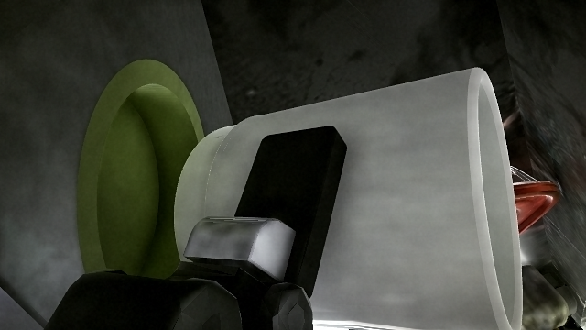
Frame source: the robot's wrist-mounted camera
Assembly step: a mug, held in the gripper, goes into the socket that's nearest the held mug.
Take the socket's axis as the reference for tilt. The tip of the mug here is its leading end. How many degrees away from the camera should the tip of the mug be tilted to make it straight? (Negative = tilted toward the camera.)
-23°
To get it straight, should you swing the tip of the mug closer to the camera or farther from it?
closer
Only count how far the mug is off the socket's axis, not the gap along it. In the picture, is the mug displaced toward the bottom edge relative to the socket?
Yes
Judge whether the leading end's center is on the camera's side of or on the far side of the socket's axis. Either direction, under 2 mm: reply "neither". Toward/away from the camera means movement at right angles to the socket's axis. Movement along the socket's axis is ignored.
far side
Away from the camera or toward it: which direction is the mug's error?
Away from the camera.
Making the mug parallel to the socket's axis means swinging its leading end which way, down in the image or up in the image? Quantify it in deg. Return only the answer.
up, 4°
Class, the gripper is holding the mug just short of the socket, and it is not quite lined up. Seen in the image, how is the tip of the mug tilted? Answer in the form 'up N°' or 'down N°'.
down 4°
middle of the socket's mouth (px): [163, 195]
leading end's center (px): [241, 217]
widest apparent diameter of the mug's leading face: 186 px
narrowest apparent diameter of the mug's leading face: 118 px
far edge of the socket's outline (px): [203, 198]
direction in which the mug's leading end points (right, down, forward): [-0.85, 0.12, 0.52]
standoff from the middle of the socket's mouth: 20 mm
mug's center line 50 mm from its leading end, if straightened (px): [381, 218]
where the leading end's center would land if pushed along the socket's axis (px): [188, 217]
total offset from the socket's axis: 22 mm
